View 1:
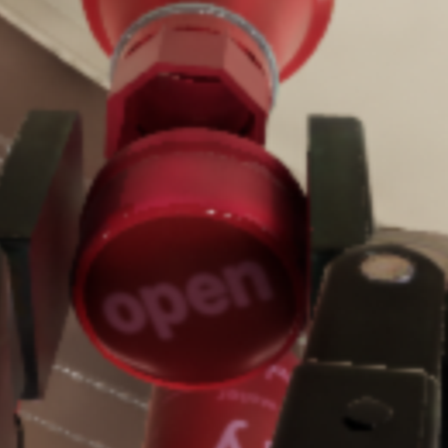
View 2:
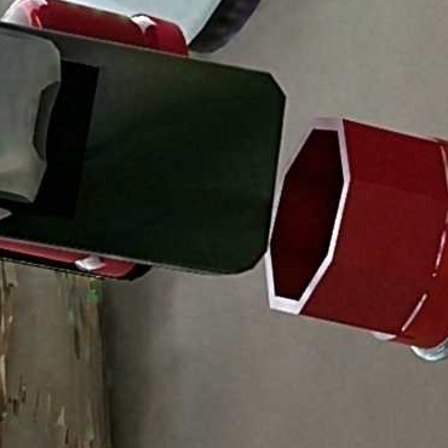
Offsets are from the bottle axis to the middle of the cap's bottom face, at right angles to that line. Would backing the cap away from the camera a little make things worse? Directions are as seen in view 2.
Yes
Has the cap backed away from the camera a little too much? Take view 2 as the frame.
Yes
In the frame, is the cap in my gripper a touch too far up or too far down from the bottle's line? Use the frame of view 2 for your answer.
up
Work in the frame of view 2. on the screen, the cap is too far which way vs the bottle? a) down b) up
b
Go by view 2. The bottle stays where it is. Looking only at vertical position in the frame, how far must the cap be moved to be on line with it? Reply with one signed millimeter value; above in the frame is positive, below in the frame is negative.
-3 mm
